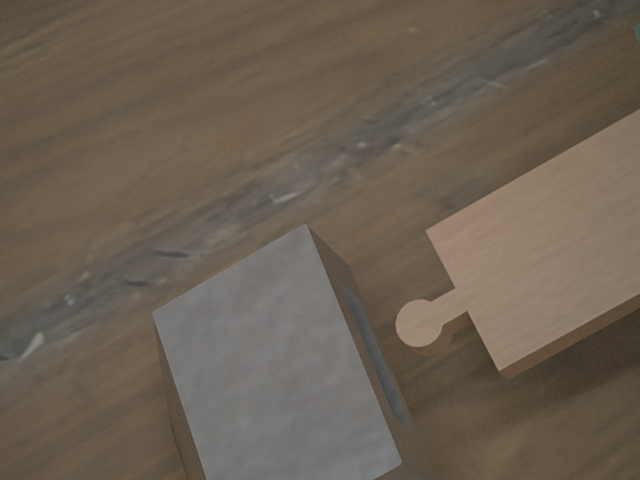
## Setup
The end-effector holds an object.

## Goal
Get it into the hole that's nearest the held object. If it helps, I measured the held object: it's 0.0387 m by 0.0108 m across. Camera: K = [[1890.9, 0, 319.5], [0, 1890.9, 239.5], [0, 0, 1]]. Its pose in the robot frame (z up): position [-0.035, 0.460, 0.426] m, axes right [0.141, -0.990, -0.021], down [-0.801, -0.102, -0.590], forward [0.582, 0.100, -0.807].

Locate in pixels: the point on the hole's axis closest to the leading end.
(401, 341)

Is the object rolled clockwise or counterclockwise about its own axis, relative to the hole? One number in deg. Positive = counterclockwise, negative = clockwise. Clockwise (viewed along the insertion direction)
+13

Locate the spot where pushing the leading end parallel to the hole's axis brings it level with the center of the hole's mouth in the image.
(378, 353)

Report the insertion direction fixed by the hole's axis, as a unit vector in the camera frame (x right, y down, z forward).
[-0.85, 0.49, 0.20]

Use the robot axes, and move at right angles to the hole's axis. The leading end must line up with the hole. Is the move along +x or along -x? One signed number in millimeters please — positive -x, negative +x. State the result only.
+2

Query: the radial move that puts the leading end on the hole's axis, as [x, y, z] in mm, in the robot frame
[-2.4, 0.3, 2.7]

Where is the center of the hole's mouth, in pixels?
(375, 355)

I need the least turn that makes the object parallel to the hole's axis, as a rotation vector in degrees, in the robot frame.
[-2, -2, -1]

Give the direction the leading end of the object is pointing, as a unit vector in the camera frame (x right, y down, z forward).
[-0.86, 0.49, 0.14]

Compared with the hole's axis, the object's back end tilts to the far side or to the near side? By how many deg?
Far side, 3°

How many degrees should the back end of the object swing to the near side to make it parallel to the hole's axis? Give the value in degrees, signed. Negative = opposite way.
+3

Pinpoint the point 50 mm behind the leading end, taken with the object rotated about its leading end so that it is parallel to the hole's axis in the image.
(589, 235)

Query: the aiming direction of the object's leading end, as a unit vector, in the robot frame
[-0.43, 0.82, -0.39]

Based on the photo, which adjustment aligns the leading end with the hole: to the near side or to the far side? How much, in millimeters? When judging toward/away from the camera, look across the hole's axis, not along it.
Near side, 4 mm

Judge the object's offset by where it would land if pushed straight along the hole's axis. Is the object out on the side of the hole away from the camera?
Yes

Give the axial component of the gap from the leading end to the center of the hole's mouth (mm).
7 mm

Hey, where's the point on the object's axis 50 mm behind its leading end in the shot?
(590, 235)

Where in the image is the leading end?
(403, 339)

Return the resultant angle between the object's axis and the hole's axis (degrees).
3°
